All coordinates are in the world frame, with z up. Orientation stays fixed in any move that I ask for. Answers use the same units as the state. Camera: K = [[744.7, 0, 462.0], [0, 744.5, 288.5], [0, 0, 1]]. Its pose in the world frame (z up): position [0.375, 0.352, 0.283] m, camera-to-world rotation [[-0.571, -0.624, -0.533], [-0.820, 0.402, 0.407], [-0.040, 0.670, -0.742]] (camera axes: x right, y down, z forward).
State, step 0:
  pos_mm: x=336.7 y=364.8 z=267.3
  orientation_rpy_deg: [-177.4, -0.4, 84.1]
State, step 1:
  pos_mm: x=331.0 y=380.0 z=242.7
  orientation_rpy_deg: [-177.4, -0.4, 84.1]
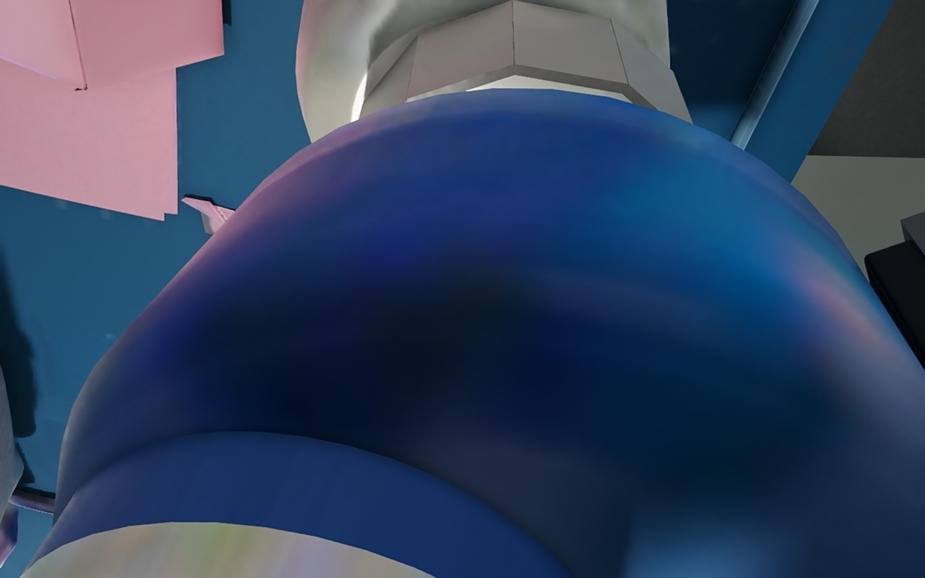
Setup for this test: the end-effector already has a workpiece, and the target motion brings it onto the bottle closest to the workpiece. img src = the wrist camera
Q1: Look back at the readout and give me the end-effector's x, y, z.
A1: x=331.0 y=380.0 z=242.7
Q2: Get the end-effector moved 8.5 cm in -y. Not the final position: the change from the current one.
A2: x=0.0 y=-85.0 z=0.0
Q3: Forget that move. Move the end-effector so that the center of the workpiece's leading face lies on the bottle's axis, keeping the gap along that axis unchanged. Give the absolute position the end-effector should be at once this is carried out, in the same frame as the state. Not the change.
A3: x=319.0 y=386.0 z=242.7
